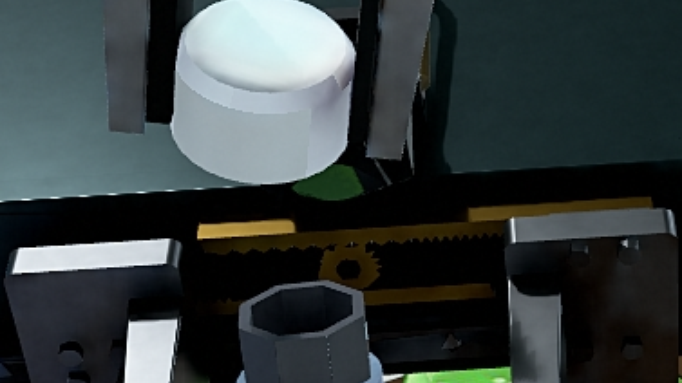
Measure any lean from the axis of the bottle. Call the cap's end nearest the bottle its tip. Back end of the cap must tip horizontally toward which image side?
Left

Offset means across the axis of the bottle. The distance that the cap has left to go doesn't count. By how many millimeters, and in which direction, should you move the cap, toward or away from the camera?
1.2 mm away from the camera

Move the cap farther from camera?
Yes

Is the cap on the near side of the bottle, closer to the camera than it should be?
Yes

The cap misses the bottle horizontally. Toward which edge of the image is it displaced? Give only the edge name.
left

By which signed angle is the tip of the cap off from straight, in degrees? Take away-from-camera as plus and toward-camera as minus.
+18.7°

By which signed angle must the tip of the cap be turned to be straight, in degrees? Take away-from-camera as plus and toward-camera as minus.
-18.7°
